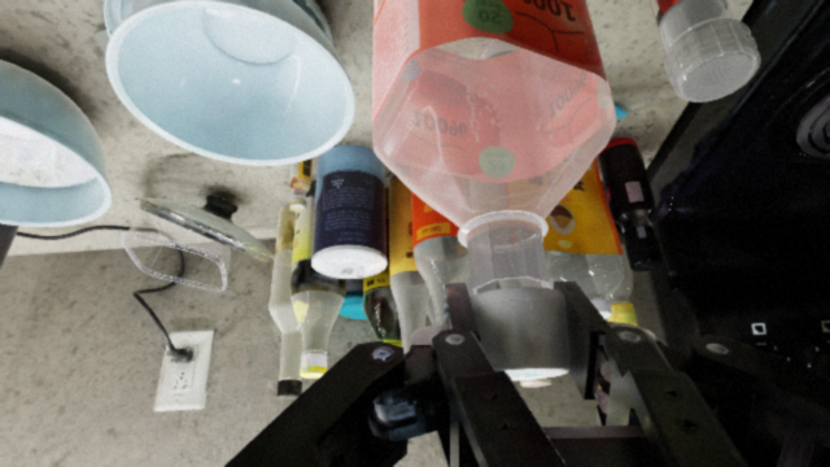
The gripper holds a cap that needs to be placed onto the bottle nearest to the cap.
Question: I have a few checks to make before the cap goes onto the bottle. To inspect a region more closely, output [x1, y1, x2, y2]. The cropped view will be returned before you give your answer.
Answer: [430, 240, 610, 420]
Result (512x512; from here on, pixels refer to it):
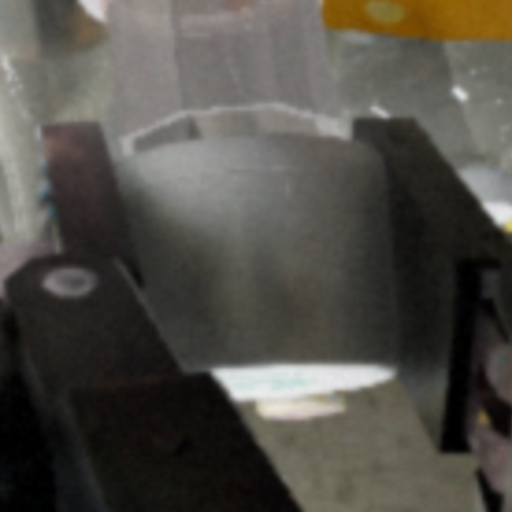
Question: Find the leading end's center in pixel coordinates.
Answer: [236, 173]
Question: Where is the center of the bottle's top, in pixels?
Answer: [227, 144]
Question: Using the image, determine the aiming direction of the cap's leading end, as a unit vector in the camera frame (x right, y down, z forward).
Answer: [-0.03, -0.92, 0.39]
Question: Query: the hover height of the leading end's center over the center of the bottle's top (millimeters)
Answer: 6 mm
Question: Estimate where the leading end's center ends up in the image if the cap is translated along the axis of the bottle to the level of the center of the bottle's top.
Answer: [230, 126]
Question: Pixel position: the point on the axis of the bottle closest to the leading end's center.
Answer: [233, 189]
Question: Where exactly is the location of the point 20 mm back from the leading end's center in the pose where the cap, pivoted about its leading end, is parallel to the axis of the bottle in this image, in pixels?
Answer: [259, 349]
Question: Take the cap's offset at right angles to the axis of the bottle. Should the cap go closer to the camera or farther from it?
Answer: Farther
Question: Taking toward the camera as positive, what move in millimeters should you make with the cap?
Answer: -6 mm
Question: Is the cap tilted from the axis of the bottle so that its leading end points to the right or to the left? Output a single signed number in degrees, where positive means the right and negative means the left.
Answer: 0.9
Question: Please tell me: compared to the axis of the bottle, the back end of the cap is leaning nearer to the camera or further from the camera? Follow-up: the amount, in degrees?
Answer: further, 3.1 degrees
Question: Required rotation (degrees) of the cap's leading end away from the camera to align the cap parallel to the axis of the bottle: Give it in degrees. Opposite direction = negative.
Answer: 3.1
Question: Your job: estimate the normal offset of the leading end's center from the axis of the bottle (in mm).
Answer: 6 mm
